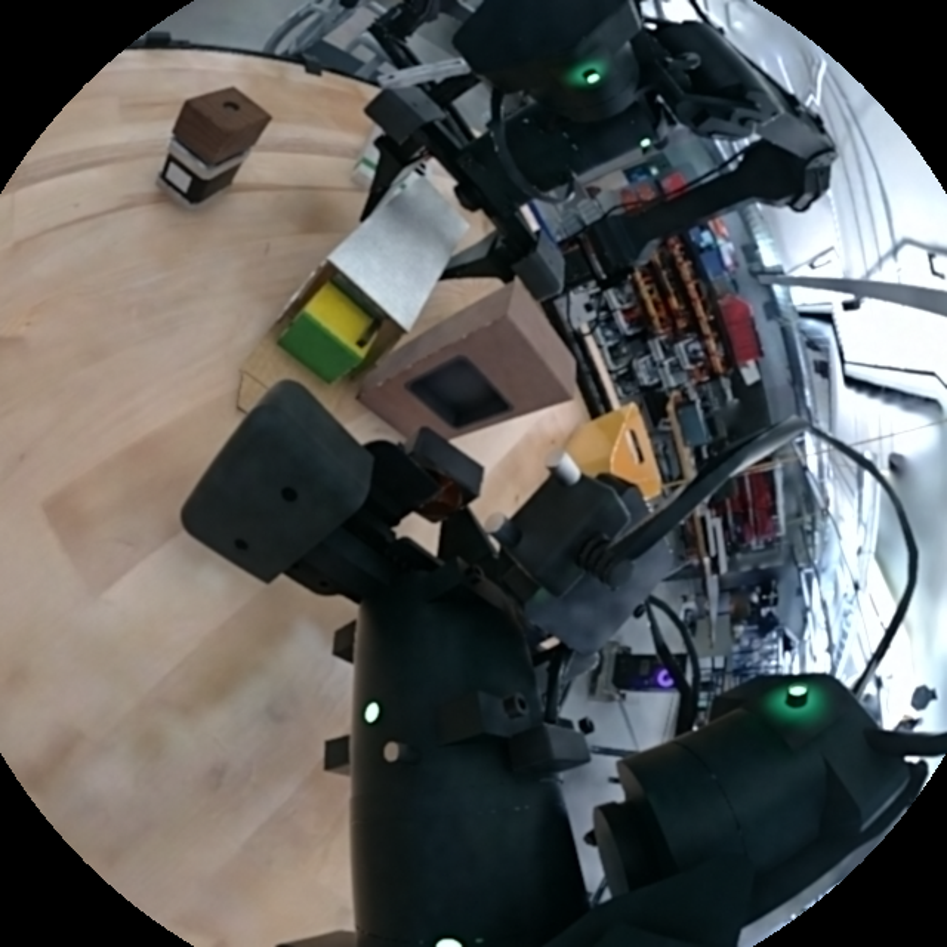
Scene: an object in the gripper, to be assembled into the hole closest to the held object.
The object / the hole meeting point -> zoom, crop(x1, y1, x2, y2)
crop(370, 280, 600, 510)
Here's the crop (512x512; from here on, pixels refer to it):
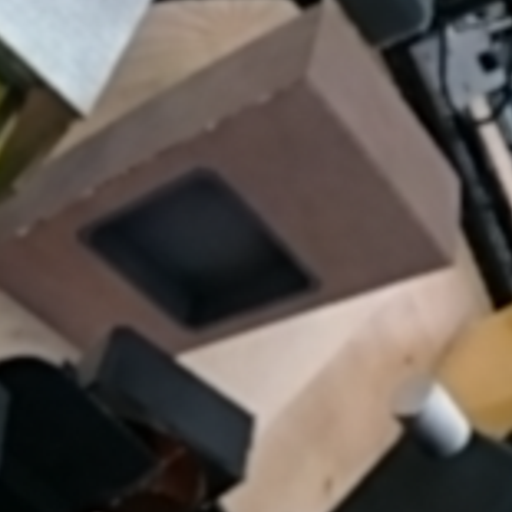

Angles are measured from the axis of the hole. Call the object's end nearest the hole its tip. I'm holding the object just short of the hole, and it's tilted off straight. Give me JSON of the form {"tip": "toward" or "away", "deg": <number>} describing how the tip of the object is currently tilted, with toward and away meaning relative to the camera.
{"tip": "away", "deg": 12}

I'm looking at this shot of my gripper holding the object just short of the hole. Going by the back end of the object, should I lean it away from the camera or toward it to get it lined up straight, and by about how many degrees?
Away from the camera, 12°

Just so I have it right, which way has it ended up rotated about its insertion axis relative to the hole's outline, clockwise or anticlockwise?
Anticlockwise

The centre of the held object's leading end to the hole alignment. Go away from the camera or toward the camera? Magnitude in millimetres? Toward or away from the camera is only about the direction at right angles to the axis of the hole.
14.9 mm toward

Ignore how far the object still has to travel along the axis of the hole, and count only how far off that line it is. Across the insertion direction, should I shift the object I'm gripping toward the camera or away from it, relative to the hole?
I should shift it toward the camera.

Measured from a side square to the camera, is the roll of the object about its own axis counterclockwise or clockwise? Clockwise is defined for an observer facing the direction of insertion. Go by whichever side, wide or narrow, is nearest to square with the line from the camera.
Clockwise

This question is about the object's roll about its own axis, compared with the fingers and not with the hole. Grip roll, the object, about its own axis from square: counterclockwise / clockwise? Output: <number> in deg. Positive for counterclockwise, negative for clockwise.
10
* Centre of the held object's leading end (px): (143, 410)
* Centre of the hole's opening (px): (197, 259)
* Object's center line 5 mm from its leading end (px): (138, 425)
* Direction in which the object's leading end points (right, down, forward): [0.16, -0.73, 0.67]
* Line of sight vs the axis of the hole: 50°
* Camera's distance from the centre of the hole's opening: 21.4 cm
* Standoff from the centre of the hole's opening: 38.1 mm
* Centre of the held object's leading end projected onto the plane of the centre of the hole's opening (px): (179, 292)
